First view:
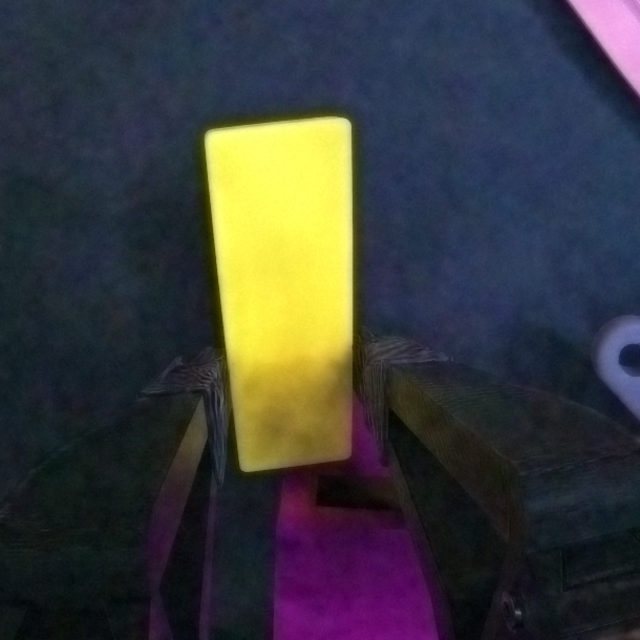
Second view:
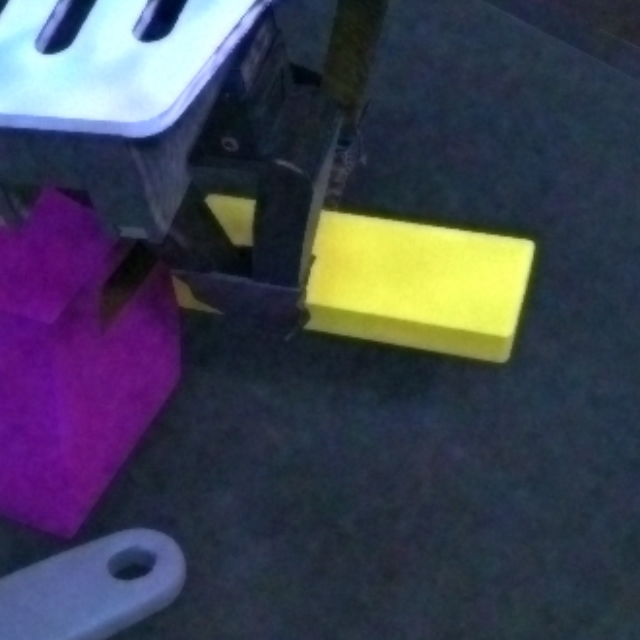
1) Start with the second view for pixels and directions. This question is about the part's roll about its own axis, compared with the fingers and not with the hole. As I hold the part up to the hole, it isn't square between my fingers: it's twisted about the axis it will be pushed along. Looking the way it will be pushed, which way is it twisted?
Counterclockwise
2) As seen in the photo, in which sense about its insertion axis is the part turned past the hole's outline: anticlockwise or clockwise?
anticlockwise
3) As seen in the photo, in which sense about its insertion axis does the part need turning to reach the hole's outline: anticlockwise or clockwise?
clockwise
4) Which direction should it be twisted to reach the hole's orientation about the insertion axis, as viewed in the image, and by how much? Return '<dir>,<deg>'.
clockwise,12.5
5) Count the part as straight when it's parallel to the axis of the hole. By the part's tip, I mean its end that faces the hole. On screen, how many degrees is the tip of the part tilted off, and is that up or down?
6.7°, down
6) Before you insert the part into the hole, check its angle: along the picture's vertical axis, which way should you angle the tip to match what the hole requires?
Up
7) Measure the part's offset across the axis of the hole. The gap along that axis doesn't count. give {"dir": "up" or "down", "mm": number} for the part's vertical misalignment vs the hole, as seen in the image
{"dir": "up", "mm": 8}
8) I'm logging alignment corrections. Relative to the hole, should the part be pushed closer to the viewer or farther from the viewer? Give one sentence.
It should be pushed closer to the viewer.
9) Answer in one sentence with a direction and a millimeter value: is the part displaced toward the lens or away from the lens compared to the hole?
It is displaced 20 mm away from the lens.
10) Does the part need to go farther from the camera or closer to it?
Closer to the camera, by 20 mm.
